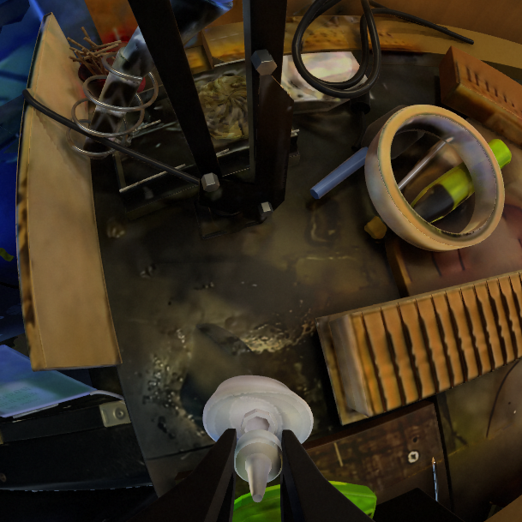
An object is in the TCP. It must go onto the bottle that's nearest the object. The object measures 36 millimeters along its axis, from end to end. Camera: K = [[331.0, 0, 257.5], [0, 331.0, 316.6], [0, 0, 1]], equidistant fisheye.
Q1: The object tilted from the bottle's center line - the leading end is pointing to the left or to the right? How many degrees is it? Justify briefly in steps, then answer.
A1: Leading end at (258, 451)
30 mm back along its center line: (257, 489)
If it were straight, that would be at (261, 484)
The difference has a component of 4.1 px to the left
At about 3.86 px/mm, that's 4.1 / 3.86 = 1.1 mm
Its rear end leans asin(1.1 / 30) = 2° that way, so its leading end points to the right
=> 2 degrees right

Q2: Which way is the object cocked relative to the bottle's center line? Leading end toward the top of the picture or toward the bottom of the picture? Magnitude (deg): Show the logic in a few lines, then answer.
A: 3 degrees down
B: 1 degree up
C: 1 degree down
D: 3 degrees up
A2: Leading end at (258, 451)
30 mm back along its center line: (257, 489)
If it were straight, that would be at (261, 484)
The difference has a component of 5.2 px toward the bottom of the picture
At about 3.4 px/mm, that's 5.2 / 3.4 = 1.5 mm
Its rear end leans asin(1.5 / 30) = 3° that way, so its leading end points toward the top of the picture
=> D

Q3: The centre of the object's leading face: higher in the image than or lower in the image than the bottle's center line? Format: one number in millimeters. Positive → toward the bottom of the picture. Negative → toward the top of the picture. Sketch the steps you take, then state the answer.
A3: Leading end at (258, 451), bottle at (258, 429)
Gap along the axis ≈ 2.1 mm
Pushed straight on, it lands at (258, 449)
Its miss has a component of 20.5 px toward the bottom of the picture
Scale that way ≈ 2.7 px/mm
Offset = 20.5 / 2.7 = 7.6 mm
=> 7.6

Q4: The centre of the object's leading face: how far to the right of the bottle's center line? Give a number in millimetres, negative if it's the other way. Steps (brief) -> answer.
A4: Leading end at (258, 451), bottle at (258, 429)
Gap along the axis ≈ 2.1 mm
Pushed straight on, it lands at (258, 449)
Its miss has a component of 0.5 px to the right
Scale that way ≈ 2.86 px/mm
Offset = 0.5 / 2.86 = 0.2 mm
=> 0.2

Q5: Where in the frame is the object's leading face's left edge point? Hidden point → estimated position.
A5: (234, 451)

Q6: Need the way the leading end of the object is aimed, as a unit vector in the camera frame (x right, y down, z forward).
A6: [0.01, 0.06, 1.00]

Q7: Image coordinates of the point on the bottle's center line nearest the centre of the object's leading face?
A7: (258, 430)

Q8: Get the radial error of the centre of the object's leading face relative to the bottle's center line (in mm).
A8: 7.6
